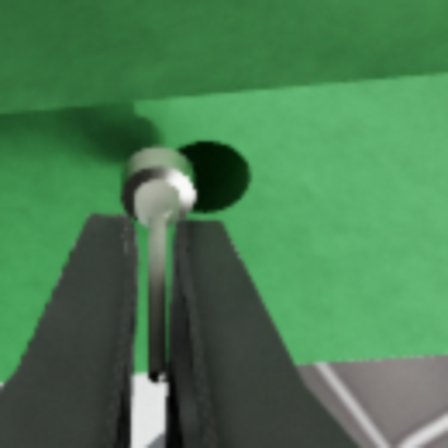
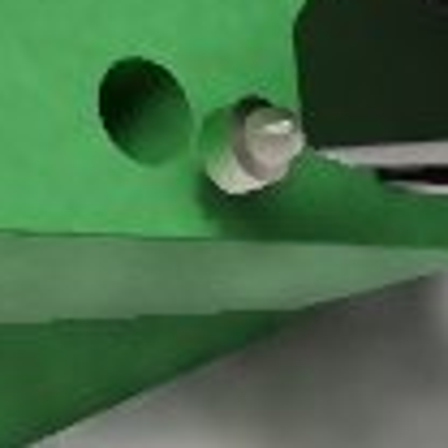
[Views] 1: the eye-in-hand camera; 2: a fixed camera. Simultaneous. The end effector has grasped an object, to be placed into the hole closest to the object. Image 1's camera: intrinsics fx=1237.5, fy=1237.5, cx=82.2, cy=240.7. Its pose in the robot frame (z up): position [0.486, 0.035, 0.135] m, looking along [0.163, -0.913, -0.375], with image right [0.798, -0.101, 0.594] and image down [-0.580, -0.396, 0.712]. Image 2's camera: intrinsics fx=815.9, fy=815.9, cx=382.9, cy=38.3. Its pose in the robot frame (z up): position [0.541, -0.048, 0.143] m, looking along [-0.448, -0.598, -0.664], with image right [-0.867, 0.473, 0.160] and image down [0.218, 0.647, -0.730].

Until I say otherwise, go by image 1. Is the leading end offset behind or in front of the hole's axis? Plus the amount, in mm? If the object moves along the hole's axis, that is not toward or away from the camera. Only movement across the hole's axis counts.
4.6 mm in front
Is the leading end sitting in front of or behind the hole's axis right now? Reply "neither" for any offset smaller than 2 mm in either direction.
in front
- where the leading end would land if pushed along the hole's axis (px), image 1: [157, 149]
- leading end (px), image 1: [157, 177]
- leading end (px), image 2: [231, 149]
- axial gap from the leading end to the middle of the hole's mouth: 5.4 mm
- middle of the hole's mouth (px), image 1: [204, 178]
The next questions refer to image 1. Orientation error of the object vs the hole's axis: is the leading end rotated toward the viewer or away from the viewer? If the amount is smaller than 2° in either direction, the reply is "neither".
away
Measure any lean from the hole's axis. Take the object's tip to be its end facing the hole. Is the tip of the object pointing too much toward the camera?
No
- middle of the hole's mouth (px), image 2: [147, 110]
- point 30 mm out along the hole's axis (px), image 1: [215, 354]
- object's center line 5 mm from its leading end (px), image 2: [269, 136]
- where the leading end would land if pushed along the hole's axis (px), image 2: [194, 165]
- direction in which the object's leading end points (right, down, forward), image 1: [0.05, -0.61, 0.79]
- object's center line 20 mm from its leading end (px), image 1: [157, 286]
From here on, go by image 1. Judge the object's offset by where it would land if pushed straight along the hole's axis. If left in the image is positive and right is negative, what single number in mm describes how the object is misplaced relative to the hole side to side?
+5.6 mm
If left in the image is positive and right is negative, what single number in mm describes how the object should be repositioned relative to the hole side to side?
-5.6 mm
